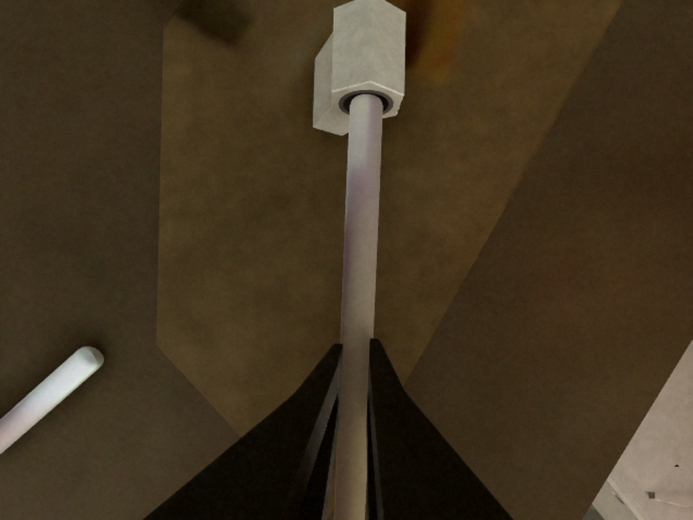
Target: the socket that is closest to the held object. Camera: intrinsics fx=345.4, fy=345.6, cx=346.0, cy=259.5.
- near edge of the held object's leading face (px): (366, 91)
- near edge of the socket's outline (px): (366, 92)
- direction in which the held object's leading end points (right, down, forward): [0.05, -0.99, 0.14]
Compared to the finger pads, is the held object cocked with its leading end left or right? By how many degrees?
0°
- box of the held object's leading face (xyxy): [351, 91, 382, 110]
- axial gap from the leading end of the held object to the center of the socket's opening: 0.4 mm
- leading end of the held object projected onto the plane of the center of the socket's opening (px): (366, 100)
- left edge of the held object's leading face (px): (350, 101)
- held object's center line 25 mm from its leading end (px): (363, 167)
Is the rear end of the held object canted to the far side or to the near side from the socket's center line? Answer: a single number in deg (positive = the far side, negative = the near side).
-5
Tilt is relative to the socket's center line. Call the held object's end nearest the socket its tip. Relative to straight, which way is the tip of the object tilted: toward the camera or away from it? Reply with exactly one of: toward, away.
away
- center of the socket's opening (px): (365, 104)
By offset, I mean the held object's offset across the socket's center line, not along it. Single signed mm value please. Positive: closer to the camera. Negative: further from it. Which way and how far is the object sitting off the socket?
3.2
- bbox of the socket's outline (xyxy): [343, 92, 388, 115]
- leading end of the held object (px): (366, 101)
